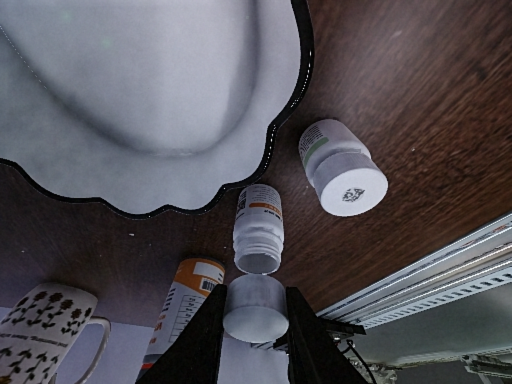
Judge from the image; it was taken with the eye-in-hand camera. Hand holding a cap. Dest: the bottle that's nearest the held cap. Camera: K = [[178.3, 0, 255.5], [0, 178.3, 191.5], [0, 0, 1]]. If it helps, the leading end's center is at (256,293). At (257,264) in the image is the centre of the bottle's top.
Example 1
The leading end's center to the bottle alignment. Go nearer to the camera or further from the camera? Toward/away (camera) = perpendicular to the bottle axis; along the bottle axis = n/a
Nearer
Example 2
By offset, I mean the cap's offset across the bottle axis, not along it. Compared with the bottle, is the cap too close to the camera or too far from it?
Too far
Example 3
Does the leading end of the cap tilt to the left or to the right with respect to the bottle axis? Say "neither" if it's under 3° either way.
neither
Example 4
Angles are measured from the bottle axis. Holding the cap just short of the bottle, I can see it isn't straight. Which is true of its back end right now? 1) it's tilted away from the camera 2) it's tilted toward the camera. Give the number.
2
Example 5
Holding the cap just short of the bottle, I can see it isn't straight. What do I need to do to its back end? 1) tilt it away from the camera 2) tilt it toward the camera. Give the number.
1
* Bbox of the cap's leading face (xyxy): [227, 273, 285, 310]
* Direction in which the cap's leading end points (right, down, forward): [0.03, -0.44, 0.90]
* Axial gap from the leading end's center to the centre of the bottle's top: 14 mm
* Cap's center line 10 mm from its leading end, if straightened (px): (255,316)
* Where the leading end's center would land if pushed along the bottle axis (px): (257,267)
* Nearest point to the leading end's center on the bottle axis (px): (256,291)
